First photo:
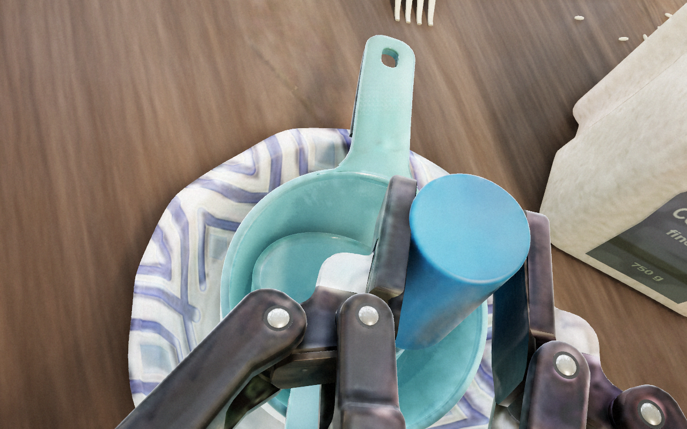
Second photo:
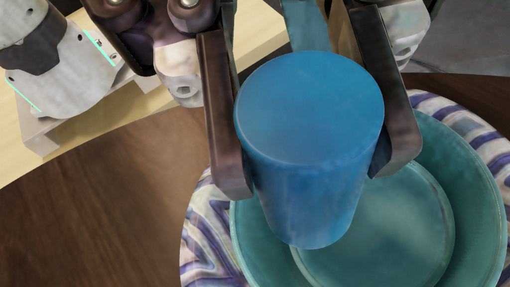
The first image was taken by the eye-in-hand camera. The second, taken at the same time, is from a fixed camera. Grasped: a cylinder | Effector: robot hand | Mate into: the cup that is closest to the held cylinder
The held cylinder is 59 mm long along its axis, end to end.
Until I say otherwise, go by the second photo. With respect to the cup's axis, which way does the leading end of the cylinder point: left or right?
Left
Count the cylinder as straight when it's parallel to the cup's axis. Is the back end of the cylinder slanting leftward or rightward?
It slants rightward.
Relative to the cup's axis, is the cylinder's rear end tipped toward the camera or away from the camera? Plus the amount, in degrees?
Toward, 3 degrees
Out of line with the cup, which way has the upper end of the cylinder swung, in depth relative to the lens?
Toward the lens
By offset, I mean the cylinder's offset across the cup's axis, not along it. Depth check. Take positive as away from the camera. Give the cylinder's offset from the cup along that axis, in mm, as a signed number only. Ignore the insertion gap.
-1
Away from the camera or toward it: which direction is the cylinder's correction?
Away from the camera.
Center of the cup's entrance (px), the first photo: x=363, y=293
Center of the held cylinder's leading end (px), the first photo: x=408, y=305
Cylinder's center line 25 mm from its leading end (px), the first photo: x=431, y=277
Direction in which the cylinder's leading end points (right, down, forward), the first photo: [-0.17, 0.46, 0.87]
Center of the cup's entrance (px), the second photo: x=351, y=200
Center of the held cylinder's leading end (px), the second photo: x=308, y=206
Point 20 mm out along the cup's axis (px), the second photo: x=349, y=173
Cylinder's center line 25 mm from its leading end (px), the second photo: x=307, y=176
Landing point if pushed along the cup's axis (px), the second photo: x=308, y=209
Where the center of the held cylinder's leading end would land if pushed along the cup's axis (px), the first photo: x=406, y=306
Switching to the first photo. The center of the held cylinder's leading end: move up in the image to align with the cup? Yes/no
Yes
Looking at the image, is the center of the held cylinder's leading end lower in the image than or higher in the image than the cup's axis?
Lower
